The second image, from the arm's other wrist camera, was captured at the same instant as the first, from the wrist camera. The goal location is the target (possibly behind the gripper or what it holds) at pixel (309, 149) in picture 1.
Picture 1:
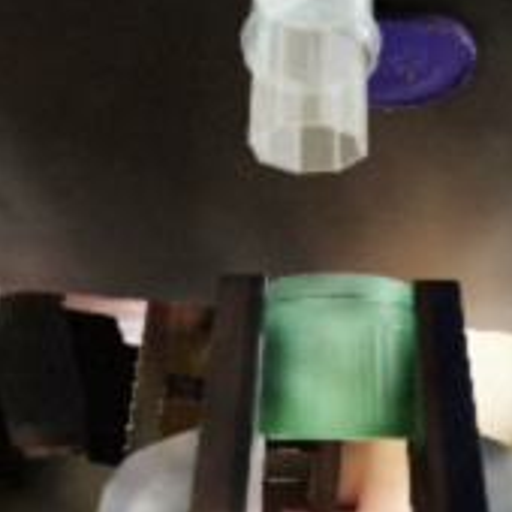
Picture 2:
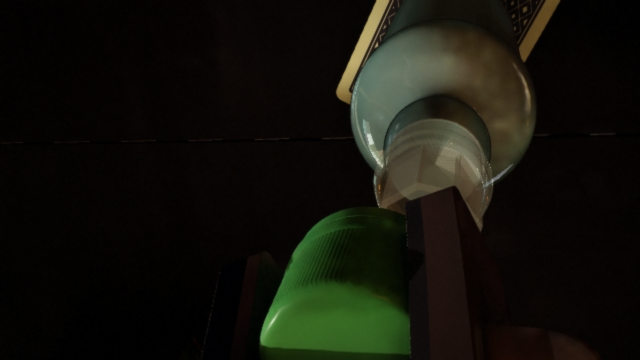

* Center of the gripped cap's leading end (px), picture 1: (337, 291)
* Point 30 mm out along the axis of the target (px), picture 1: (306, 326)
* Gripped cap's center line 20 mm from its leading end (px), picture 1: (336, 420)
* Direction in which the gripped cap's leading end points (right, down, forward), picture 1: [0.01, -0.92, 0.39]
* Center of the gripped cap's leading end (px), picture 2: (371, 276)
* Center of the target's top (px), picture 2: (426, 231)
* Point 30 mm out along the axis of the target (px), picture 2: (414, 327)
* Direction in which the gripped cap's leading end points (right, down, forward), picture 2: [0.19, -0.40, 0.90]
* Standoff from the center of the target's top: 22.9 mm
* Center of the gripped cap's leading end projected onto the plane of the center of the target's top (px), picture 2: (387, 211)
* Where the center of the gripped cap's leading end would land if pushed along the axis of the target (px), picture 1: (337, 165)
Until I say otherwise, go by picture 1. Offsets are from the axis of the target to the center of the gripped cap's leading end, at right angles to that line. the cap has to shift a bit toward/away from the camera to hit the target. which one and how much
toward, 6.6 mm
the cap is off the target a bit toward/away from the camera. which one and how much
away, 6.6 mm
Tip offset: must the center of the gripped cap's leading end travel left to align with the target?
Yes
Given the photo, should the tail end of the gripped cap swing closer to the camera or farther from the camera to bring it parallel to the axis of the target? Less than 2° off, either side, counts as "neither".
neither
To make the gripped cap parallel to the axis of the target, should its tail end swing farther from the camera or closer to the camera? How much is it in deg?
Closer, 1°
